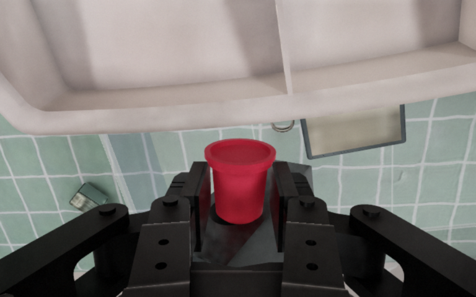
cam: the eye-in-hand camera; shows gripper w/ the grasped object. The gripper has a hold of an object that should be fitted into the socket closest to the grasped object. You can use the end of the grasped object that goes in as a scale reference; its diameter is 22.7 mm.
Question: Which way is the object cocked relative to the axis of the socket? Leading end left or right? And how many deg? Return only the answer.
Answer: 10.4° left
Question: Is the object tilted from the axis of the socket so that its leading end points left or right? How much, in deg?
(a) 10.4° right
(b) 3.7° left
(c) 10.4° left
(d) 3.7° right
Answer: c
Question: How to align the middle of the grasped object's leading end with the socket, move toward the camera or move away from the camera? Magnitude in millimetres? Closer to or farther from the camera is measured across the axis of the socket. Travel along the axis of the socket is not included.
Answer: 7 mm away
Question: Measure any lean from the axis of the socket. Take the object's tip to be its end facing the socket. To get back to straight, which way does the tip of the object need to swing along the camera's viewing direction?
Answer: Away from the camera
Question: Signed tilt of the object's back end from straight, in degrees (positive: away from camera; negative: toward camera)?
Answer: +3.7°
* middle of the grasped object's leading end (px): [239, 213]
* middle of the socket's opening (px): [234, 208]
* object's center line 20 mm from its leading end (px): [239, 173]
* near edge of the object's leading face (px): [241, 226]
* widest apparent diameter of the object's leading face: 44 px
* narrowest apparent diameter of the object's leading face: 24 px
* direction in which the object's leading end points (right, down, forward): [-0.01, 0.93, 0.37]
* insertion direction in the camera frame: [0.16, 0.88, 0.44]
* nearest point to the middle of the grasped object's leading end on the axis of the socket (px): [233, 205]
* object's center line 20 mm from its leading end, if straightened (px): [231, 175]
